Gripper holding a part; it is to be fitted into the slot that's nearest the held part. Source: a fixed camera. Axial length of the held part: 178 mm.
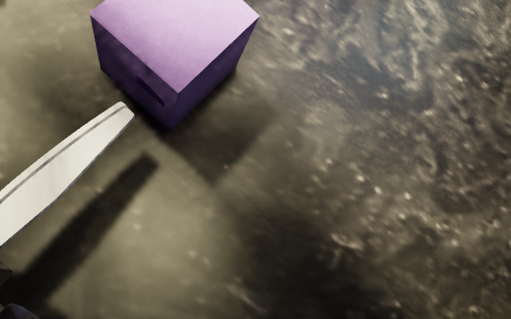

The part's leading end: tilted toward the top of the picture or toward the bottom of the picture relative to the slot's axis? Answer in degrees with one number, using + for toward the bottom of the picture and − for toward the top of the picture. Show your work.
Leading end at [128, 109]
30 mm back along its center line: [53, 173]
If it were straight, that would be at [55, 175]
The difference has a component of 3.0 px toward the top of the picture
At about 3.53 px/mm, that's 3.0 / 3.53 = 0.8 mm
Its back end leans asin(0.8 / 30) = 2° that way, so its leading end points toward the bottom of the picture
Final answer: 2

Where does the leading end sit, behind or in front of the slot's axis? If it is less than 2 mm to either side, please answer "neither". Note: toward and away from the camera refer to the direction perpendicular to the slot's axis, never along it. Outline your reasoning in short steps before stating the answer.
Leading end at [128, 109], slot at [150, 90]
Gap along the axis ≈ 9.5 mm
Pushed straight in, it lands at [148, 90]
Its miss has a component of 0.4 px away from the viewer
Scale that way ≈ 0.92 px/mm
Offset = 0.4 / 0.92 = 0.4 mm
Final answer: neither

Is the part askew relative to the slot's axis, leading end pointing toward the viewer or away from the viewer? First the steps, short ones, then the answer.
If it were straight, the part would be seen about 76° from end-on
It's seen about 73° from end-on
Its back end leans 76 - 73 = 3° toward the viewer, so its leading end points away from the viewer
Final answer: Away
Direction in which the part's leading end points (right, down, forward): [0.61, -0.68, 0.41]
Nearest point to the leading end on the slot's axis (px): [129, 109]
